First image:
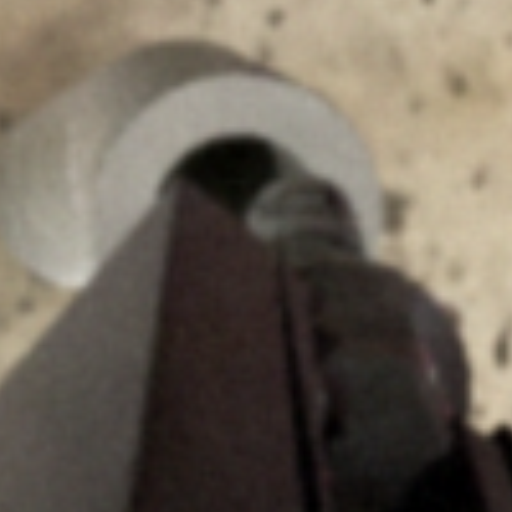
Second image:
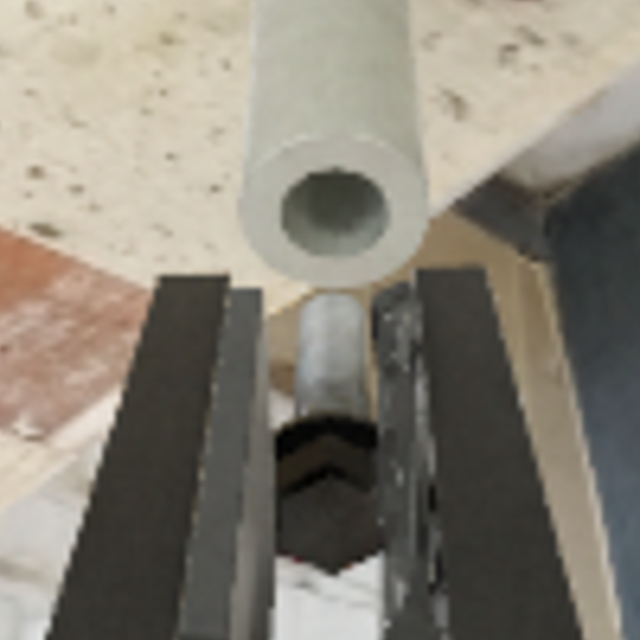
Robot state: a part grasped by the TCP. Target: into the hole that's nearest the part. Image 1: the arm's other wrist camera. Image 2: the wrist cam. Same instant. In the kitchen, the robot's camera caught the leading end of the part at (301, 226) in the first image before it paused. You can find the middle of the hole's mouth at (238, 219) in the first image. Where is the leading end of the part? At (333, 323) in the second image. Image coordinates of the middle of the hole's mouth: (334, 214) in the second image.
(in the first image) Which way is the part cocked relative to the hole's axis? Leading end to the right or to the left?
Right
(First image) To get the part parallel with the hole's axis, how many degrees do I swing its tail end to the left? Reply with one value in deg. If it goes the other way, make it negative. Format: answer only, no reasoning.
-6
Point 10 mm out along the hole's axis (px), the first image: (256, 239)
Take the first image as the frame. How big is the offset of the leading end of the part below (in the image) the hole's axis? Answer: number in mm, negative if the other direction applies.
-2.0
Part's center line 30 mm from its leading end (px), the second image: (331, 479)
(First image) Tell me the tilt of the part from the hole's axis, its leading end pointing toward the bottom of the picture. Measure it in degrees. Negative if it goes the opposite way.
-8
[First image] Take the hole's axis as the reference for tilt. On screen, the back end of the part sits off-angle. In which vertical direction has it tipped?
Down
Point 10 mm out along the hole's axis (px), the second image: (335, 264)
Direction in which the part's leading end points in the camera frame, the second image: [0.00, -0.38, 0.93]
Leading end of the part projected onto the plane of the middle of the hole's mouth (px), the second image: (332, 233)
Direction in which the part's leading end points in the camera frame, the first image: [-0.04, -0.07, 1.00]
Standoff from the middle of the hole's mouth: 17.1 mm
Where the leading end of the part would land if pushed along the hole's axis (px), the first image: (265, 193)
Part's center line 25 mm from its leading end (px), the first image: (324, 353)
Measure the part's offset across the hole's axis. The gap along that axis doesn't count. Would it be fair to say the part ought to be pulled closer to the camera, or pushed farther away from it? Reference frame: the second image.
pulled
